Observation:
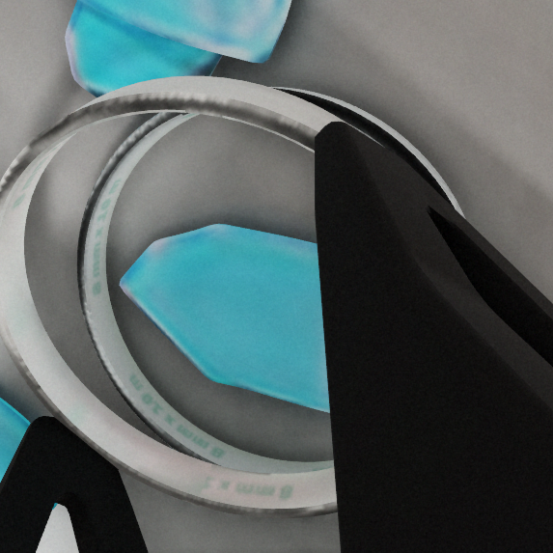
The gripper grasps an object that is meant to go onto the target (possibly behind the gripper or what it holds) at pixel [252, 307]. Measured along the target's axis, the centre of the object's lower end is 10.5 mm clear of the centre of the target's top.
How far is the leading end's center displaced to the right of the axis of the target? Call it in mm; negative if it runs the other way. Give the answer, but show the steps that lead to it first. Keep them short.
Leading end at (217, 315), target at (252, 307)
Gap along the axis ≈ 10.5 mm
Pushed straight on, it lands at (239, 295)
Its miss has a component of 13.2 px to the left
Scale that way ≈ 4.89 px/mm
Offset = 13.2 / 4.89 = 2.7 mm
So: -2.7
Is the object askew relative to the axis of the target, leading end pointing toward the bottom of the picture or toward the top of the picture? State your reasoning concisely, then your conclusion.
Leading end at (217, 315)
10 mm back along its center line: (197, 350)
If it were straight, that would be at (192, 337)
The difference has a component of 13.5 px toward the bottom of the picture
At about 5.67 px/mm, that's 13.5 / 5.67 = 2.4 mm
Its tail end leans asin(2.4 / 10) = 14° that way, so its leading end points toward the top of the picture
So: up
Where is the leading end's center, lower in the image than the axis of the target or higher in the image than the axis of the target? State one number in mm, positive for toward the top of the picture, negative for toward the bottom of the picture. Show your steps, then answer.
Leading end at (217, 315), target at (252, 307)
Gap along the axis ≈ 10.5 mm
Pushed straight on, it lands at (239, 295)
Its miss has a component of 10.2 px toward the top of the picture
Scale that way ≈ 4.86 px/mm
Offset = 10.2 / 4.86 = 2.1 mm
So: 2.1
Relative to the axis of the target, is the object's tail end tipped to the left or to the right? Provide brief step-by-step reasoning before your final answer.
Leading end at (217, 315)
10 mm back along its center line: (197, 350)
If it were straight, that would be at (192, 337)
The difference has a component of 4.2 px to the right
At about 5.66 px/mm, that's 4.2 / 5.66 = 0.7 mm
Its tail end leans asin(0.7 / 10) = 4° that way, so its leading end points to the left
So: right
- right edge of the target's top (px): (484, 341)
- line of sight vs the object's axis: 41°
